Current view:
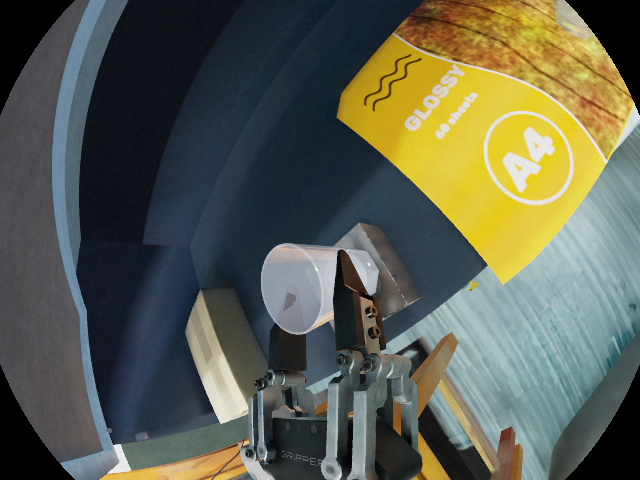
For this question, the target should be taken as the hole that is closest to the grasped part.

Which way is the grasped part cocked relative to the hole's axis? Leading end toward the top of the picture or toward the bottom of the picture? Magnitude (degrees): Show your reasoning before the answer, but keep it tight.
Leading end at x=355, y=274
50 mm back along its center line: x=311, y=284
If it were straight, that would be at x=310, y=278
The difference has a component of 6.1 px toward the bottom of the picture
At about 1.64 px/mm, that's 6.1 / 1.64 = 3.7 mm
Its rear end leans asin(3.7 / 50) = 4° that way, so its leading end points toward the top of the picture
So: 4 deg up

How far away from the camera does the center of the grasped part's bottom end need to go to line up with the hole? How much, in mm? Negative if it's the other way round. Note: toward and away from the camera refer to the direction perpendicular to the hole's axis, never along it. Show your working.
Leading end at x=355, y=274, hole at x=355, y=287
Gap along the axis ≈ 3.5 mm
Pushed straight in, it lands at x=358, y=274
Its miss has a component of 4.8 px nearer to the camera
Scale that way ≈ 1.06 px/mm
Offset = 4.8 / 1.06 = 4.5 mm
So: 4.5

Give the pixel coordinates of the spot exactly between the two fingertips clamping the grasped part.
x=314, y=267

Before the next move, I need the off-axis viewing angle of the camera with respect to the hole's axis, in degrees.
34

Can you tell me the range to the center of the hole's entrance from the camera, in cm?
18.9 cm

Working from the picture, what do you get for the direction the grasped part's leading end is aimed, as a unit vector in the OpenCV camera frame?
[0.65, -0.01, 0.76]

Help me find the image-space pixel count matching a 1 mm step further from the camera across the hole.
1.1
